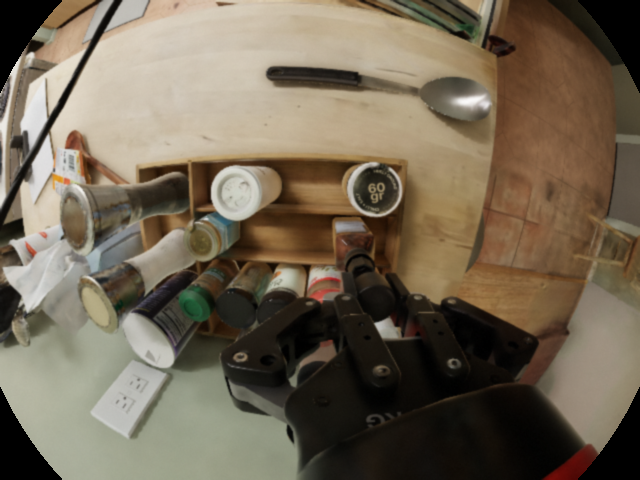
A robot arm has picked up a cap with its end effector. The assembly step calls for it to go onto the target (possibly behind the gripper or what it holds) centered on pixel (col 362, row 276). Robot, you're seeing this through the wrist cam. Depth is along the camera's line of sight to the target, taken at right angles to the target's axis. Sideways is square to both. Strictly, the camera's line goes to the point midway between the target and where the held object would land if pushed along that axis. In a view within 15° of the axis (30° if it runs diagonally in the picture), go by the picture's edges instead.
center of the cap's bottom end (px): (369,289)
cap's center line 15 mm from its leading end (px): (373,300)
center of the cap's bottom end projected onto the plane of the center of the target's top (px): (363,271)
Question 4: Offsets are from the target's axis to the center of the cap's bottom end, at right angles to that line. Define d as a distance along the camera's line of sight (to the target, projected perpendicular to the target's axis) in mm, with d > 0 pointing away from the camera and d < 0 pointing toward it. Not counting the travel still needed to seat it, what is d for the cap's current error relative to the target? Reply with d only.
-3.8
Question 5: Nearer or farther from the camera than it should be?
nearer
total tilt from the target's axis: 1°
